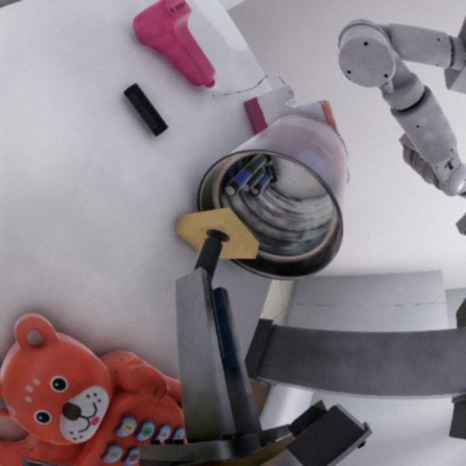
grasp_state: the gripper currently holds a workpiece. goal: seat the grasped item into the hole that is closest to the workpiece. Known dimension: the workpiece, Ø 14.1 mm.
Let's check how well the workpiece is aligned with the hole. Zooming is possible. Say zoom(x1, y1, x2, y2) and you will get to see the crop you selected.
zoom(170, 190, 270, 290)
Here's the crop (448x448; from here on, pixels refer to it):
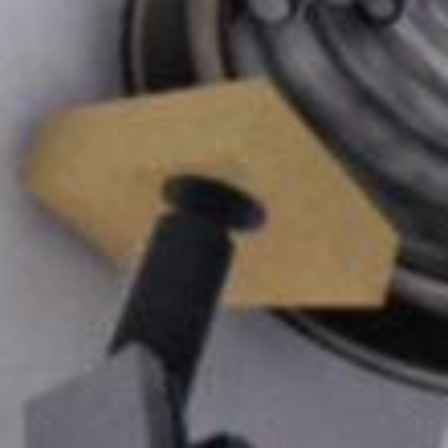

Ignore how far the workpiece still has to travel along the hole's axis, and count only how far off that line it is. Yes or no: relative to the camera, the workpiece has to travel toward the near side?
No

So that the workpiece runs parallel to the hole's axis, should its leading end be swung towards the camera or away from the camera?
towards

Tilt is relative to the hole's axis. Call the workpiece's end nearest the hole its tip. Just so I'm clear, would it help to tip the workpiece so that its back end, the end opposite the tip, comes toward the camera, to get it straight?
No
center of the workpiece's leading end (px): [195, 230]
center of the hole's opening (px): [213, 204]
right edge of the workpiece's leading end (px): [235, 244]
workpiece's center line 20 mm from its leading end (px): [159, 336]
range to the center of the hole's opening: 17.4 cm
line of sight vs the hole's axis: 64°
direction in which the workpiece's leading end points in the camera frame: [0.23, -0.77, 0.59]
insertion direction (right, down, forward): [0.26, -0.84, 0.47]

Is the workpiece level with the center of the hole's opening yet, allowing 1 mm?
no
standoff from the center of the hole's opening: 9.1 mm
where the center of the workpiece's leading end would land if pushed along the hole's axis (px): [211, 182]
